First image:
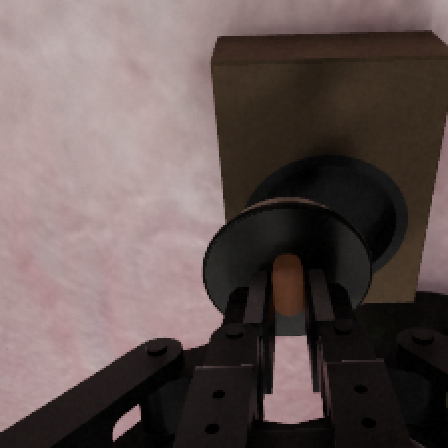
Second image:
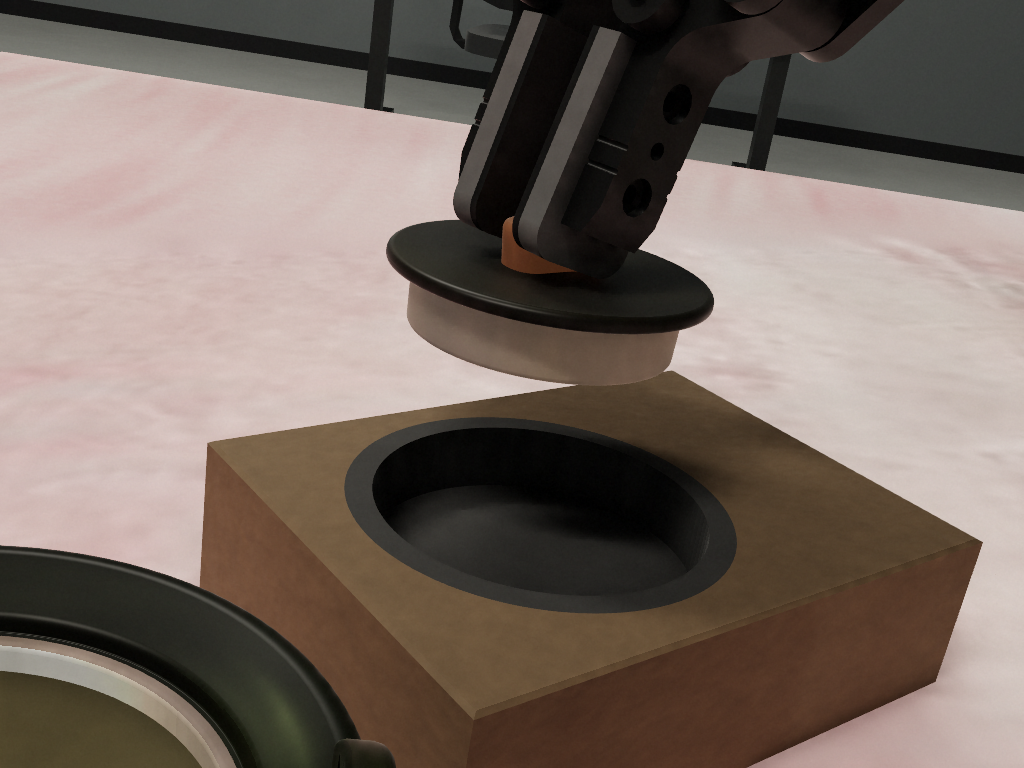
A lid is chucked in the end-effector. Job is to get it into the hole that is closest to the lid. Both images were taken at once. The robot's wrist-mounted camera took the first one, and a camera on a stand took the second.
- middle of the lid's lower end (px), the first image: (286, 252)
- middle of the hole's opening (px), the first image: (324, 228)
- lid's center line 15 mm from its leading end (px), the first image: (288, 280)
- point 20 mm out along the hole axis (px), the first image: (330, 259)
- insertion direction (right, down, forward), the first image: [-0.02, -0.53, 0.85]
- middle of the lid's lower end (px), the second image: (539, 335)
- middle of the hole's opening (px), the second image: (541, 501)
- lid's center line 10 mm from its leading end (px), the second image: (548, 283)
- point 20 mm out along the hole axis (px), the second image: (559, 398)
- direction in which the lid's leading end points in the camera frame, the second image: [-0.16, 0.92, 0.35]
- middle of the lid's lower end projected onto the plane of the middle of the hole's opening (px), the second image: (519, 454)
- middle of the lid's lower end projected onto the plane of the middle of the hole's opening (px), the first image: (284, 214)
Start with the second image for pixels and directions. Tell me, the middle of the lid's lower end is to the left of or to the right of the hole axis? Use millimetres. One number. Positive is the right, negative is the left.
-5.5
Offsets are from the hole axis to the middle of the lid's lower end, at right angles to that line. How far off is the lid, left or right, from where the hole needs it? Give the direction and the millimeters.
5.5 mm left
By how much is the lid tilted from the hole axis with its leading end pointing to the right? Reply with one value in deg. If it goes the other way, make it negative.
-1
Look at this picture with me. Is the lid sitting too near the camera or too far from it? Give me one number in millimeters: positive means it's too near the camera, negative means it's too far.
-17.5 mm
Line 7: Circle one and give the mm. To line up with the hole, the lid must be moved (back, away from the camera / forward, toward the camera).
Forward, toward the camera, 17.5 mm
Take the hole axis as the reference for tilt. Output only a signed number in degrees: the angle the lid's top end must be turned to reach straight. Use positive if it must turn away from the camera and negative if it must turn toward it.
-2
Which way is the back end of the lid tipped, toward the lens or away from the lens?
Away from the lens
